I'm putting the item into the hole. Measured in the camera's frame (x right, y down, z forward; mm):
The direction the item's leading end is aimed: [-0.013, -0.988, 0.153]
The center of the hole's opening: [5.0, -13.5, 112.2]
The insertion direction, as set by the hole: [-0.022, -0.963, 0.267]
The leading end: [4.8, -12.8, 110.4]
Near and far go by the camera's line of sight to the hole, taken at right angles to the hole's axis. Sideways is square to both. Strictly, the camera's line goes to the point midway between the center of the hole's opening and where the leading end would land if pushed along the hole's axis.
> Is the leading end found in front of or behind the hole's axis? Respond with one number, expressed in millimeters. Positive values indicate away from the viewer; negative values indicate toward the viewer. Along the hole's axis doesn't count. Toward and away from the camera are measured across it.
-2
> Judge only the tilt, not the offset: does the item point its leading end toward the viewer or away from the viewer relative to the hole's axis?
toward
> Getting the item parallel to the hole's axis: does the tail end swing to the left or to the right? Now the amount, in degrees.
1° right
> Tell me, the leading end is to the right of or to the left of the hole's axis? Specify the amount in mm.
0 mm
